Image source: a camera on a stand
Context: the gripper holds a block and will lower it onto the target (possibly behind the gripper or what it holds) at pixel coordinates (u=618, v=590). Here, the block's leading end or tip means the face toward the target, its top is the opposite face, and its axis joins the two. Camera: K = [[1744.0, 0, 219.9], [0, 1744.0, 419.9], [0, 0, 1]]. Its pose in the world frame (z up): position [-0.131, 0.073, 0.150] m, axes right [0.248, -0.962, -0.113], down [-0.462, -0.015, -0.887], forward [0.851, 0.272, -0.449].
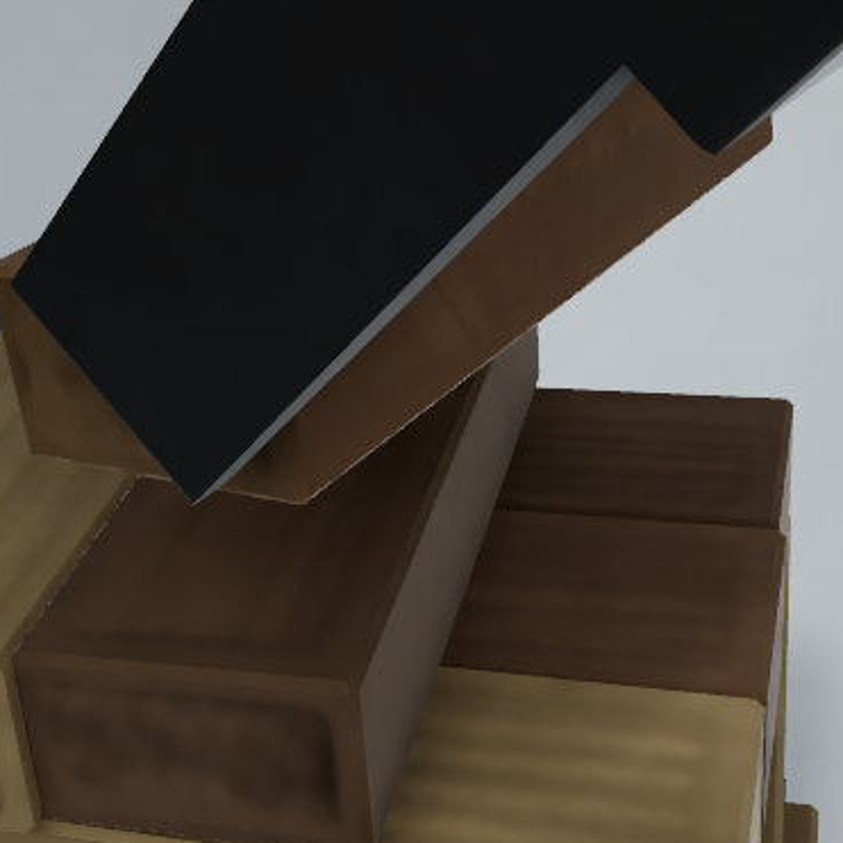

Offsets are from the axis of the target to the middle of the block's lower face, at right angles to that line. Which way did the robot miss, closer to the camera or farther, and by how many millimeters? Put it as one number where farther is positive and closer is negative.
+7 mm
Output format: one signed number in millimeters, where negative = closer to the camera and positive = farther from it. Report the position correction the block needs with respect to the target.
-7
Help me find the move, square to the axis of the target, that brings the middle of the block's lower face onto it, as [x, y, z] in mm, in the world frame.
[-5.9, -12.1, 0.0]
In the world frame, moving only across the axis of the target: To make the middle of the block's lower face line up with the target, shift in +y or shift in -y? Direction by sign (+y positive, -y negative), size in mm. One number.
-12
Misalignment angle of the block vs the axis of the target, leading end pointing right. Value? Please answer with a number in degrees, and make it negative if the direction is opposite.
+4
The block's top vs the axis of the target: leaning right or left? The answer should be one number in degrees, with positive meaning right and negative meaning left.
-4
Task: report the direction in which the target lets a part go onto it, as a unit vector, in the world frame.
[0.00, 0.00, -1.00]
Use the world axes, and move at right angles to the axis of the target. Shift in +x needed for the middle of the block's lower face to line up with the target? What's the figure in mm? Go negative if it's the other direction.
-6
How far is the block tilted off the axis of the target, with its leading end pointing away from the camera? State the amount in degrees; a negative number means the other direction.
-3
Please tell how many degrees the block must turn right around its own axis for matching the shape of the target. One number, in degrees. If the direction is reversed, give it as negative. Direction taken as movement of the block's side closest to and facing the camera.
+19
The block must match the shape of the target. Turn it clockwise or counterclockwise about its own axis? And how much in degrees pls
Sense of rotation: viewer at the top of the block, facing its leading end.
counterclockwise, 19°
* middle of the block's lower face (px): [447, 283]
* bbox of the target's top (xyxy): [435, 504, 785, 695]
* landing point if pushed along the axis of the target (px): [463, 542]
